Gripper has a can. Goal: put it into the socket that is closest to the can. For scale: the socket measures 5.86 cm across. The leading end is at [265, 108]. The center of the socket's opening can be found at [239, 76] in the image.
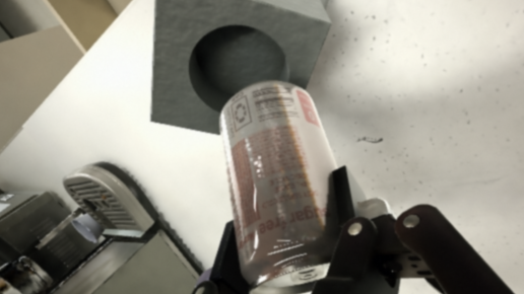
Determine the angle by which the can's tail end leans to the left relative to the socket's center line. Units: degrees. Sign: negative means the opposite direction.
-10
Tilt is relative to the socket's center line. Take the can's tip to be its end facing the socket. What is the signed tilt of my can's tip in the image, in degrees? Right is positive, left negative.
-10°
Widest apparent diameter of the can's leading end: 77 px
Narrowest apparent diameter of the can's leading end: 52 px
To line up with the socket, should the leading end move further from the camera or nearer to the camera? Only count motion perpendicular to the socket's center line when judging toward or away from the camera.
Nearer
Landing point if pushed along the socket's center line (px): [264, 102]
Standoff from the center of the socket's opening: 8 mm
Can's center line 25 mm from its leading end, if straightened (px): [266, 133]
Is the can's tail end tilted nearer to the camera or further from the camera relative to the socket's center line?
Further
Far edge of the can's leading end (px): [262, 132]
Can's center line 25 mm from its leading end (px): [273, 140]
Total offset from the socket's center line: 23 mm
